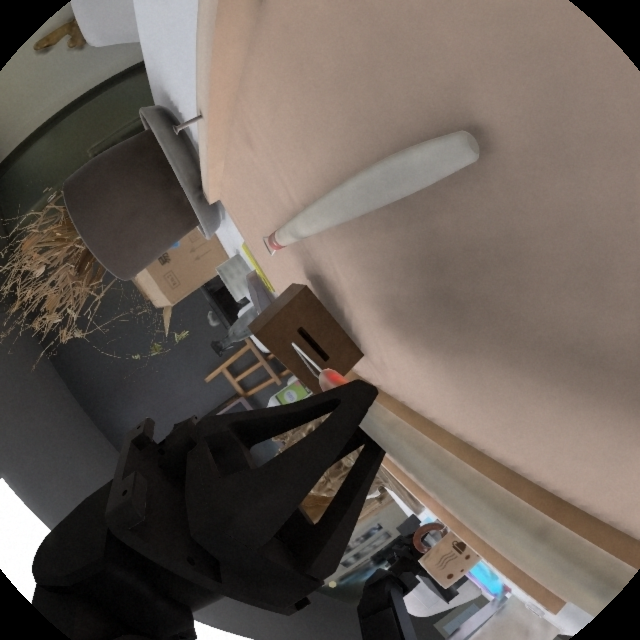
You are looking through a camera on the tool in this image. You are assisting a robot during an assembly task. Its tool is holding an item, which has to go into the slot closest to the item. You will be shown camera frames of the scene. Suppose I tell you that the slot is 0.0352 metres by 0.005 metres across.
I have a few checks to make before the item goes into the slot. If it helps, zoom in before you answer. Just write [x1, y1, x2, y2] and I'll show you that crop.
[240, 310, 350, 420]
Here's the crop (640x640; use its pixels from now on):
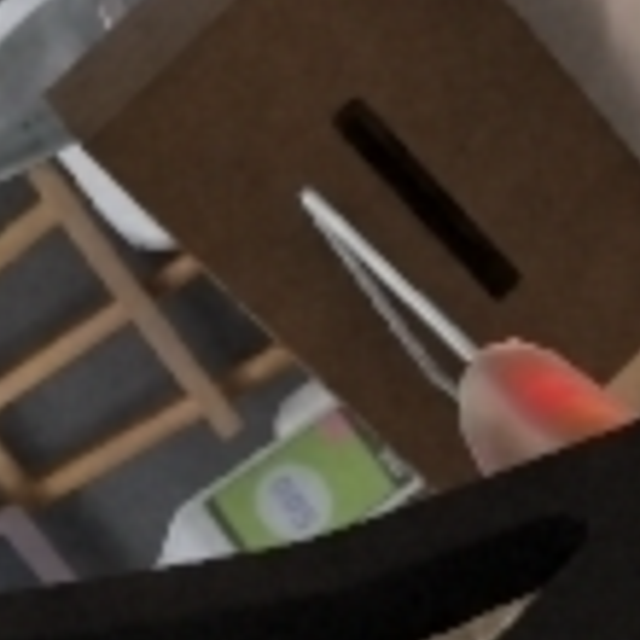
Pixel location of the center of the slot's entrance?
[430, 202]
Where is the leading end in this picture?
[364, 279]
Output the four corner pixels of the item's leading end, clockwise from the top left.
[299, 199], [309, 192], [425, 354], [416, 362]
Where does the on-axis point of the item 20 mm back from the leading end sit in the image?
[419, 328]
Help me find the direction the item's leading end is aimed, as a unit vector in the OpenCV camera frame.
[-0.37, -0.16, 0.91]
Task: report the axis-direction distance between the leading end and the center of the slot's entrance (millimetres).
1
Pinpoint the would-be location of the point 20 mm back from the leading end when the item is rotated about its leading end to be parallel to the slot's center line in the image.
[420, 329]
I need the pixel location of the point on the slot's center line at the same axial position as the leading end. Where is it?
[432, 204]
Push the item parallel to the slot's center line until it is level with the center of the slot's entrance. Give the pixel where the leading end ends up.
[362, 277]
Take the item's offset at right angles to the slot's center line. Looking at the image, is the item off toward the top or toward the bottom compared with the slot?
It's off toward the bottom of the image.
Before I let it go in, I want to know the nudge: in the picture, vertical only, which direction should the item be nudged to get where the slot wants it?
Up
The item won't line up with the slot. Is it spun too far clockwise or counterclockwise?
It's spun 8° too far clockwise.
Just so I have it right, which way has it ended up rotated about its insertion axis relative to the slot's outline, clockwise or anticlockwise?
Clockwise
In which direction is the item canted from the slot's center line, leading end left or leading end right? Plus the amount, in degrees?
0°
